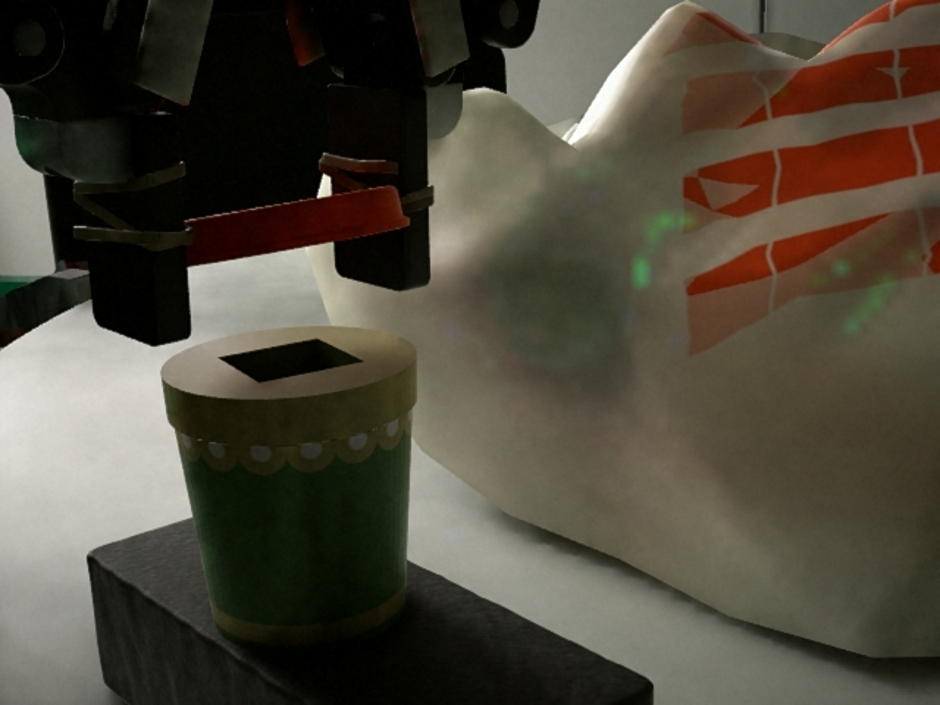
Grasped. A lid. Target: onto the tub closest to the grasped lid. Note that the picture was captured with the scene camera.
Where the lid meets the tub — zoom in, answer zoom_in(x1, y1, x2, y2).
zoom_in(50, 130, 490, 570)
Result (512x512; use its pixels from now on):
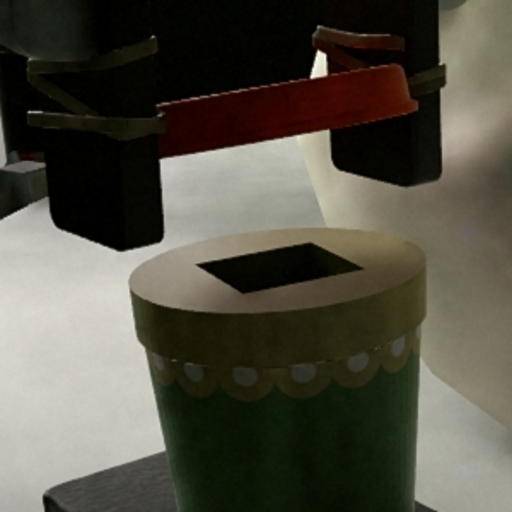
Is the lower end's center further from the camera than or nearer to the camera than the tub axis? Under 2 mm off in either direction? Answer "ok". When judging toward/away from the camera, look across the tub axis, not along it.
further
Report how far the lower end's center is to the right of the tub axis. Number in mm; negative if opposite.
-1.9
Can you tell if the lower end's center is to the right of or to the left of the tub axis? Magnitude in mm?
1.9 mm left
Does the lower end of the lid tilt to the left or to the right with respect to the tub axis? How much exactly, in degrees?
5° right
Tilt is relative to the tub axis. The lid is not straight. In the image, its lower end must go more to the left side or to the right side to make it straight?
left
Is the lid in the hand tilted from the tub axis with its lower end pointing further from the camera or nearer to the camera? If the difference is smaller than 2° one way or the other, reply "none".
nearer
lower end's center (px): (254, 138)
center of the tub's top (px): (278, 265)
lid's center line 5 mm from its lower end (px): (248, 106)
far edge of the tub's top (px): (274, 227)
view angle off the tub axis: 74°
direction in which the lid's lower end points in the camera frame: [0.17, 0.98, 0.12]
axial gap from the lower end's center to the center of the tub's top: 19.7 mm
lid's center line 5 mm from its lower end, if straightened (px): (251, 106)
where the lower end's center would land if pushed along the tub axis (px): (266, 259)
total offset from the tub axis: 4.2 mm
